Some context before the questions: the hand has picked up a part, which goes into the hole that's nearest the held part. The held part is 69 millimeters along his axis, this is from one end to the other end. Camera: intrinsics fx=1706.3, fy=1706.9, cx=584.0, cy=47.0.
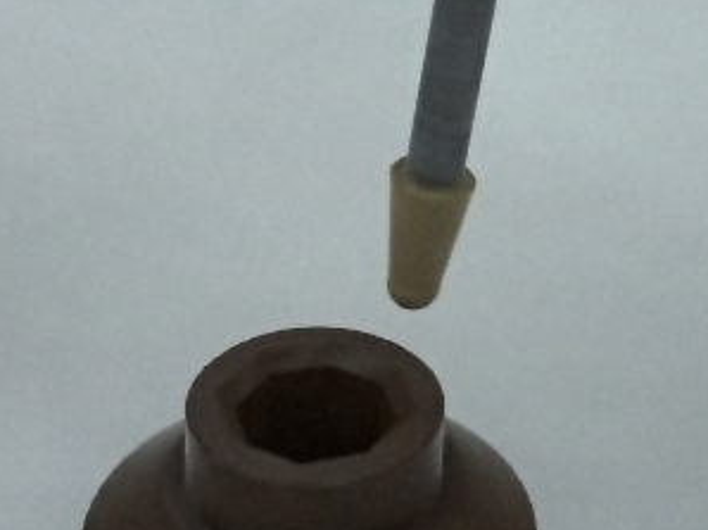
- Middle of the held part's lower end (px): [409, 305]
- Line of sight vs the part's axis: 56.7 deg
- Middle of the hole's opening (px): [317, 399]
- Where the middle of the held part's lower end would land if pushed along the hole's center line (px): [407, 359]
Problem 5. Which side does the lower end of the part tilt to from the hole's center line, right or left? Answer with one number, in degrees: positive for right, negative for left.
-6.2
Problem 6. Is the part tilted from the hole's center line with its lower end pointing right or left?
Left
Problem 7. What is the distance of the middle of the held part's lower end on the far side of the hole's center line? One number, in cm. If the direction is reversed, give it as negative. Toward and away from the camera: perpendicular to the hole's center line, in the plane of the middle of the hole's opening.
0.59
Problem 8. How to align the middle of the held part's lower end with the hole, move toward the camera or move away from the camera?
Toward
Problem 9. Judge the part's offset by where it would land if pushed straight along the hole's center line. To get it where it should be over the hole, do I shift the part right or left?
left
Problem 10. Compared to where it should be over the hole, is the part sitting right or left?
right
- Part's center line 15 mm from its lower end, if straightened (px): [417, 156]
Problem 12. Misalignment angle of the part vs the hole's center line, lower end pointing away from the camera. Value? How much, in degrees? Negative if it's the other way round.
-0.5
